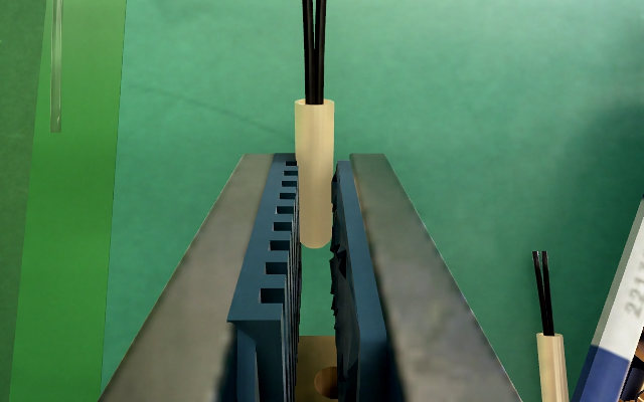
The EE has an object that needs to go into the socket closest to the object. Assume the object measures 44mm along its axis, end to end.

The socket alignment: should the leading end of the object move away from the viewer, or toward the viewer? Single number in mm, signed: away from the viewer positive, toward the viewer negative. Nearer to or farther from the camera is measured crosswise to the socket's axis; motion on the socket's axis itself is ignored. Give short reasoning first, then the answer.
Leading end at (314, 243), socket at (336, 381)
Gap along the axis ≈ 20.3 mm
Pushed straight in, it lands at (313, 345)
Its miss has a component of 35.4 px away from the viewer
Scale that way ≈ 3.97 px/mm
Offset = 35.4 / 3.97 = 8.9 mm
=> -8.9

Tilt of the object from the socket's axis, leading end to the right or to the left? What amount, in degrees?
Right, 1°

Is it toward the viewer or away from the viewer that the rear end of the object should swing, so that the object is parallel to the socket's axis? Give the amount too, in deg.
Away, 3°
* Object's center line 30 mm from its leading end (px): (314, 51)
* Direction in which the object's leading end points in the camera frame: [-0.01, 0.93, 0.38]
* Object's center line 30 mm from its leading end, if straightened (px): (317, 51)
